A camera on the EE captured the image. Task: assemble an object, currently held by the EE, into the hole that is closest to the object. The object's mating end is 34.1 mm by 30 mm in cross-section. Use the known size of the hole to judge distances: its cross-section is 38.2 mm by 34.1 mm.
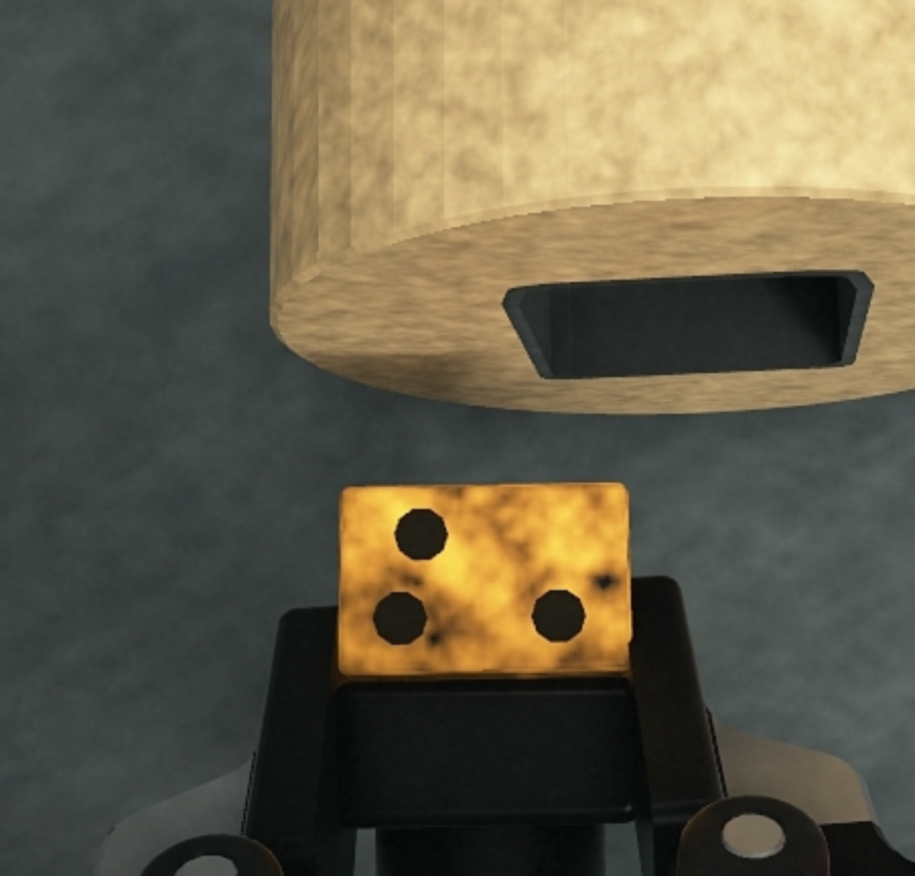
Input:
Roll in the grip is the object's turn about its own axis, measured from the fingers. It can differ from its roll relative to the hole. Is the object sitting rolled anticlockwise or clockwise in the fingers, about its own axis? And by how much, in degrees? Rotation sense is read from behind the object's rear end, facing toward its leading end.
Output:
0 degrees

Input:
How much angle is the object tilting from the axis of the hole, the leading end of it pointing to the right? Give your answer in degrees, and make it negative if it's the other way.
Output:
0

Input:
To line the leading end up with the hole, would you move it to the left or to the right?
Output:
Right

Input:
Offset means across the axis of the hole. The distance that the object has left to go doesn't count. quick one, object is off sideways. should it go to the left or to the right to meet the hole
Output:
to the right

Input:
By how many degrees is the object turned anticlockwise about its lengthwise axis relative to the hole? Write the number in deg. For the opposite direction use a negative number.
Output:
-7
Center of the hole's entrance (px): (690, 330)
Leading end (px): (488, 509)
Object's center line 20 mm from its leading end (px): (490, 699)
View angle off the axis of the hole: 76 degrees
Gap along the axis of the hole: 19.1 mm
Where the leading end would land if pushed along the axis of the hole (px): (485, 334)
